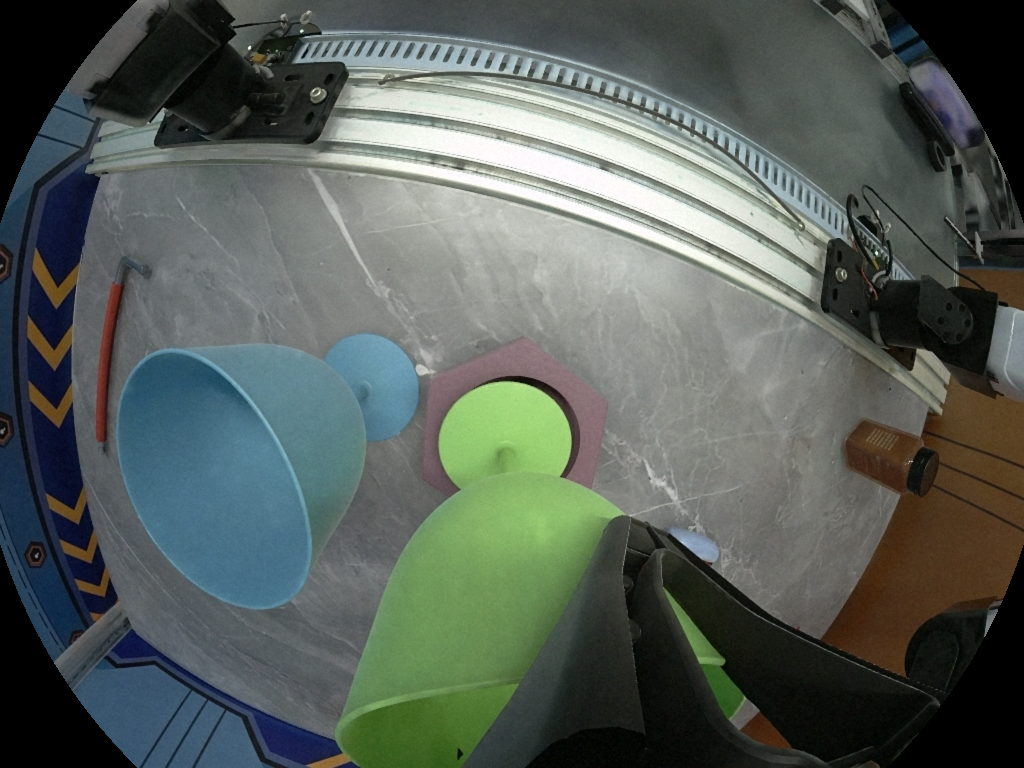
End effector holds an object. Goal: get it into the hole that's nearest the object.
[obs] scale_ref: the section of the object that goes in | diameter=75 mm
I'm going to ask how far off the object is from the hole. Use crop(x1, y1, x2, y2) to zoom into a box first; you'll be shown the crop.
crop(320, 270, 760, 710)
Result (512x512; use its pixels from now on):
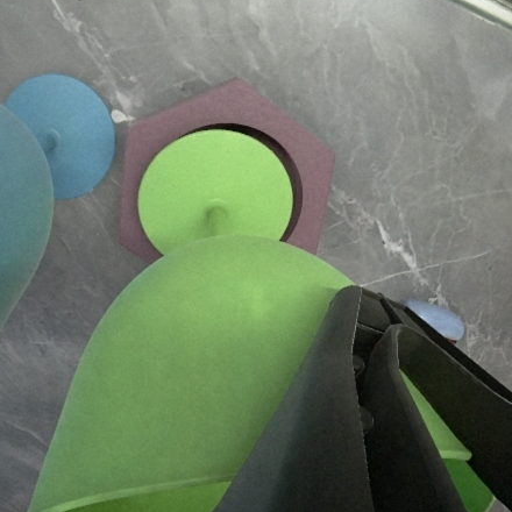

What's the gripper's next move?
Tilt the object's rear end 4° to the near side, pivoting on its leading end. Move the object 4.9 mm right. Then slide it straight in.

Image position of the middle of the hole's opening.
(225, 201)

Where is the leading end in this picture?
(215, 205)

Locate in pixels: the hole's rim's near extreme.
(216, 123)

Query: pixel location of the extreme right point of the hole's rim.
(302, 191)

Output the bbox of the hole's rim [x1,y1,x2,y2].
[147, 123, 302, 270]

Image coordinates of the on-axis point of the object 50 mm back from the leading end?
(222, 257)

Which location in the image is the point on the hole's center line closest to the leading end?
(226, 205)

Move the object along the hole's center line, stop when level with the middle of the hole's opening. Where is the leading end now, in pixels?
(215, 201)

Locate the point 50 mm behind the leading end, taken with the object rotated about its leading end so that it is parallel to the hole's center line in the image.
(219, 249)
